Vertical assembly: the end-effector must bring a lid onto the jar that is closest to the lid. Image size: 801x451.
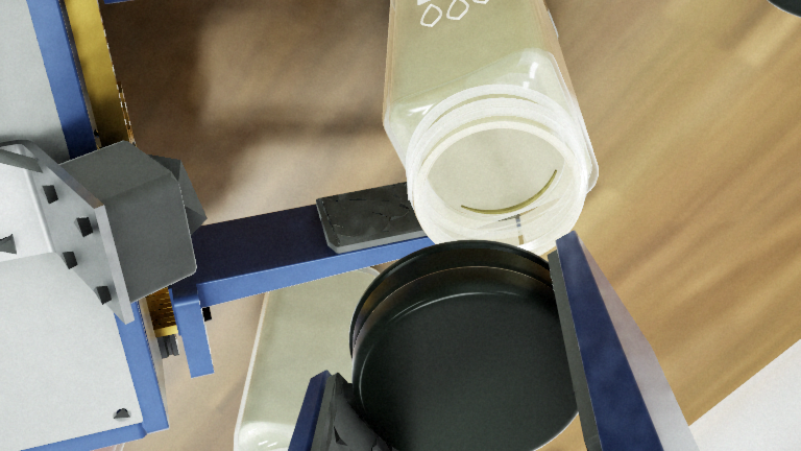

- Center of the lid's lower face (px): [466, 336]
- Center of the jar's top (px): [499, 197]
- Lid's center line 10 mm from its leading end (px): [471, 374]
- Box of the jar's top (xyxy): [413, 120, 585, 266]
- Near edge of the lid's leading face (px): [454, 238]
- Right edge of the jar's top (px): [587, 188]
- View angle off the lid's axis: 39 degrees
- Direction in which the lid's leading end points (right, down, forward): [-0.02, -0.53, 0.85]
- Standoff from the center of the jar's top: 36.9 mm
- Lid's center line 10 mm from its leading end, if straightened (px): [469, 375]
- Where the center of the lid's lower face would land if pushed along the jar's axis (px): [458, 220]
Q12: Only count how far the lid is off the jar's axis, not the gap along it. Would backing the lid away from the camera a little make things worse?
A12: Yes
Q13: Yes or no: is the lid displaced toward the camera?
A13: No
